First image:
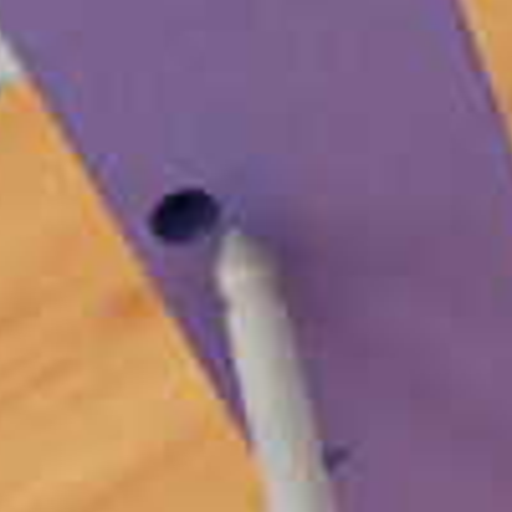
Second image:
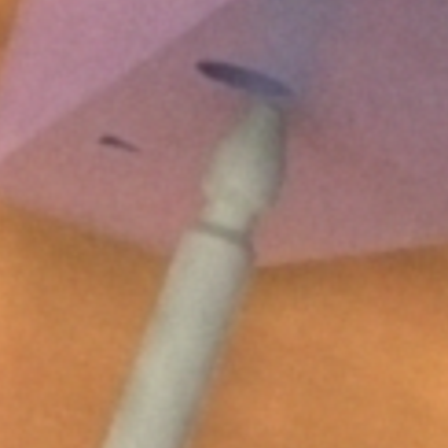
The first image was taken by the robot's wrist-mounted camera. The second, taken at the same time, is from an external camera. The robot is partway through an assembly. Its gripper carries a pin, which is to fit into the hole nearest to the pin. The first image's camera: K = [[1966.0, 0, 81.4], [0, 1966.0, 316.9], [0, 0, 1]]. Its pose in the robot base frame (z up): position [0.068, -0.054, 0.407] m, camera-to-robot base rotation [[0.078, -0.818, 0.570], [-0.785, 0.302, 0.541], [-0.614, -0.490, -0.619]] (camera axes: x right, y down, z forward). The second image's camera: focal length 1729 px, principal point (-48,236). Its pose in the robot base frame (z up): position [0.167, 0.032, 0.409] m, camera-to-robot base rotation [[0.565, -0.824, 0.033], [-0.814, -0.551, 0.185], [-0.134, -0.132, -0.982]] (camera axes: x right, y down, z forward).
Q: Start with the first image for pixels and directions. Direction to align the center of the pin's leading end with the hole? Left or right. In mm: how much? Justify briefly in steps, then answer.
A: Leading end at (237,234), hole at (185,217)
Gap along the axis ≈ 0.2 mm
Pushed straight in, it lands at (237,233)
Its miss has a component of 44.7 px right
Scale that way ≈ 9.55 px/mm
Offset = 44.7 / 9.55 = 4.7 mm
=> 4.7 mm left

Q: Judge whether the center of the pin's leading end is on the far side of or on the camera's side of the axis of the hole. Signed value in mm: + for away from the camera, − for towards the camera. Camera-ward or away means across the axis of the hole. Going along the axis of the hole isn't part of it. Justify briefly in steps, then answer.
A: The first image: leading end at (237,234), hole at (185,217)
The second image: leading end at (271,106), hole at (243,79)
Let g be the gap along the axis, d the offset away from the first image's camera, and s the offset to the right in the first image
s ≈ 4.7 mm
In the first image it looks 3.3 mm out along the axis: 0.69 g + 0.73 d - 0.01 s = 3.3
In the second image it looks 1.4 mm out along the axis: 0.98 g + 0.2 d + 0.08 s = 1.4
Solving: g = 0.1 mm, d = 4.5 mm
=> 4.5

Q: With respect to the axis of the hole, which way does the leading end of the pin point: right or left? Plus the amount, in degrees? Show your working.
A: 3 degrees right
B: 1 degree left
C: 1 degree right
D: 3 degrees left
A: Leading end at (237,234)
30 mm back along its center line: (288,453)
If it were straight, that would be at (302,445)
The difference has a component of 16.2 px left
At about 10.56 px/mm, that's 16.2 / 10.56 = 1.5 mm
Its back end leans asin(1.5 / 30) = 3° that way, so its leading end points right
=> A
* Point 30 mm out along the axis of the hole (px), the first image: (246,429)
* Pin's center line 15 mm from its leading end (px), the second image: (205,285)
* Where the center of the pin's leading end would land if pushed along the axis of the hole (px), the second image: (272,104)

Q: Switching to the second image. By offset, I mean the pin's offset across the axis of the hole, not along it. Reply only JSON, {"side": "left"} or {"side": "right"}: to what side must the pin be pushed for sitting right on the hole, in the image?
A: {"side": "left"}

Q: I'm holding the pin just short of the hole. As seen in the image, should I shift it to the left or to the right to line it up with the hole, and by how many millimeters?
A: To the left, 2.7 mm
